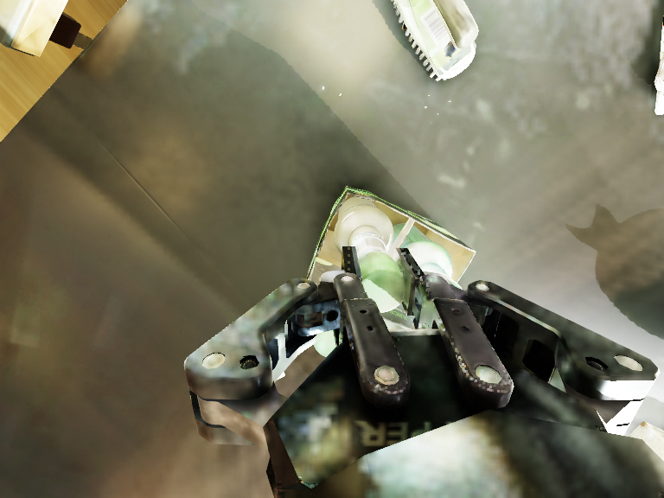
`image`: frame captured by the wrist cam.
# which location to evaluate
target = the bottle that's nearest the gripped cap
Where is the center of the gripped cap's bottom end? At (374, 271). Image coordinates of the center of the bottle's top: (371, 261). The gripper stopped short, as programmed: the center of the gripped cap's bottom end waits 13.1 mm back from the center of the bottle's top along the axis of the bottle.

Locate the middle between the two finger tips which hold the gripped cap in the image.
(373, 263)

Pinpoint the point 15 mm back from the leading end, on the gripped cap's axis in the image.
(379, 284)

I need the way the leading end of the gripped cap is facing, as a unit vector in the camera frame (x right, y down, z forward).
[-0.02, -0.39, 0.92]

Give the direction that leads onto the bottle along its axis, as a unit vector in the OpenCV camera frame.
[0.03, -0.28, 0.96]

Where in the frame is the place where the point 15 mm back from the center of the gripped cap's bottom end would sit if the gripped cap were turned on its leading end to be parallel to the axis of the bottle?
(377, 281)

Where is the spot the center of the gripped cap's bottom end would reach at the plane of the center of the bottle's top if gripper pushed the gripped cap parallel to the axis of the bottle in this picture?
(372, 263)

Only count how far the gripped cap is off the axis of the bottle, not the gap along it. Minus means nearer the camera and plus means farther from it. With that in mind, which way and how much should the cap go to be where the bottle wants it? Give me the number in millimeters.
-2 mm

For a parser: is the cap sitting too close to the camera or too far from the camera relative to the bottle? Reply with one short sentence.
It is too far from the camera.

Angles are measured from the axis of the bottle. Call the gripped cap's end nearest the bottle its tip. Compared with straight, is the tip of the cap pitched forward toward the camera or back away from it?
The tip is pitched forward toward the camera.

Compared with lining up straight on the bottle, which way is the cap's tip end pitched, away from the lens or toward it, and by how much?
Toward the lens, 7°

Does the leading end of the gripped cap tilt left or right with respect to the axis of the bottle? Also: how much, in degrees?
1° left
